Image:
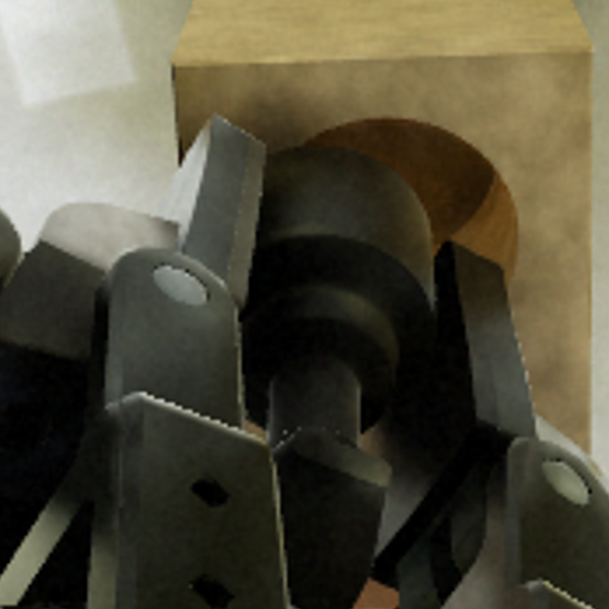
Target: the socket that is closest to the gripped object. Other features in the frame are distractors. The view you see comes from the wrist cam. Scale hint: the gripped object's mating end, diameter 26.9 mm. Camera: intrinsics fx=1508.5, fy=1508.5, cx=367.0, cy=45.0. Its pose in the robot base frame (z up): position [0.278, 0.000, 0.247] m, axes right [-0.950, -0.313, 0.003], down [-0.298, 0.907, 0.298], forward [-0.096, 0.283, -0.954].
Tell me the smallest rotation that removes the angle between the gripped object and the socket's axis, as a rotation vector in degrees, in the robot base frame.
[3, 1, 0]
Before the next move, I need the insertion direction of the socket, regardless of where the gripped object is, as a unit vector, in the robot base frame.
[0.00, 0.00, -1.00]
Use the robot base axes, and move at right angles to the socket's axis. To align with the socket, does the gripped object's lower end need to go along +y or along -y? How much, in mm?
1.8 mm -y
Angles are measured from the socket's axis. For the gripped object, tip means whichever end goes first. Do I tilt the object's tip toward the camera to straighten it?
No.
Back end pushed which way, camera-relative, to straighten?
Toward the camera.
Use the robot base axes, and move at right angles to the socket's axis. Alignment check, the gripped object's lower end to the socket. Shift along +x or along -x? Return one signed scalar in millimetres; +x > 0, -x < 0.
-7.8
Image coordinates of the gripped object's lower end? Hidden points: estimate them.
(319, 244)
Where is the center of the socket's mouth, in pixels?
(385, 242)
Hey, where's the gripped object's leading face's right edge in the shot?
(432, 246)
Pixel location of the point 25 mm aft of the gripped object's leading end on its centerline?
(311, 358)
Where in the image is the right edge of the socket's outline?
(519, 243)
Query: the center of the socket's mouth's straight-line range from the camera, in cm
18.4 cm
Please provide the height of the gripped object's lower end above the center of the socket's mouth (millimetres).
2.3
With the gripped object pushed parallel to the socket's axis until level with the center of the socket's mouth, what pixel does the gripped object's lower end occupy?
(319, 236)
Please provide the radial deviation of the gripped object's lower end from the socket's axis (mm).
8.0
